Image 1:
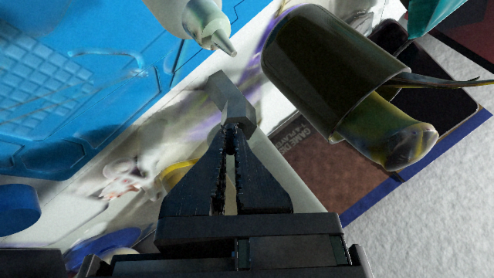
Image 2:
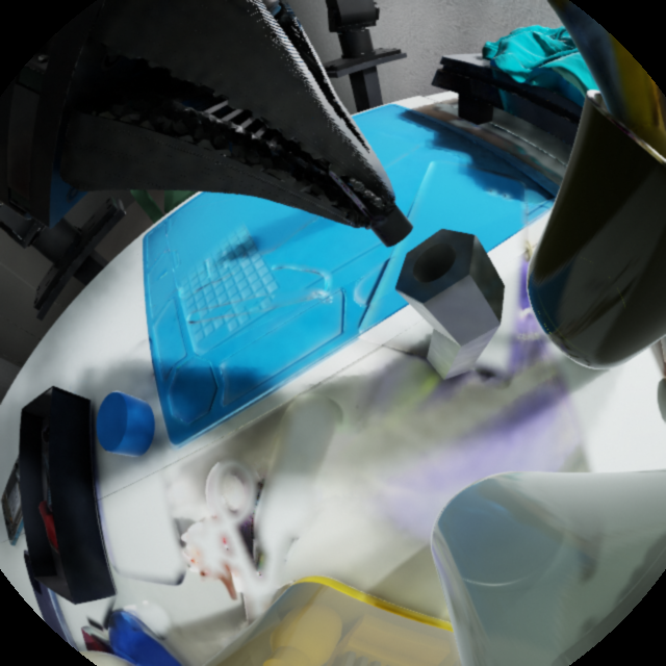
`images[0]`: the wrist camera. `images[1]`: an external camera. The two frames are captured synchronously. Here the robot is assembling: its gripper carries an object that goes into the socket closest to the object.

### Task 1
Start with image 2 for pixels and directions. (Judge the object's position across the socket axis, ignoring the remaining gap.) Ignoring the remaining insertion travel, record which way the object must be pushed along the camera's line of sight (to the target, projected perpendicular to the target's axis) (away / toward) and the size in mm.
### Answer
Toward, 9.3 mm
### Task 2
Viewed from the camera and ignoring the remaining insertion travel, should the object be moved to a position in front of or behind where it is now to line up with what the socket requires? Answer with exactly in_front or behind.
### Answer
in_front
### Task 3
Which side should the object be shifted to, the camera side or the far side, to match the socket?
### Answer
The camera side, 9.3 mm.
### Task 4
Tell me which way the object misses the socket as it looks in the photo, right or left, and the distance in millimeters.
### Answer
Left, 2.7 millimeters
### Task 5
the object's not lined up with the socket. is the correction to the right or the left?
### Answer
to the right
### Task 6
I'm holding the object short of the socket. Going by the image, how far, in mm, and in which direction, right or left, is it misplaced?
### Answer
2.7 mm, left
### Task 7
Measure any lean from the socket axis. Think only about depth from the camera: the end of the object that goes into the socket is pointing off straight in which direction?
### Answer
Toward the camera
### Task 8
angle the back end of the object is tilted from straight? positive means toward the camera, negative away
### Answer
-9.8°
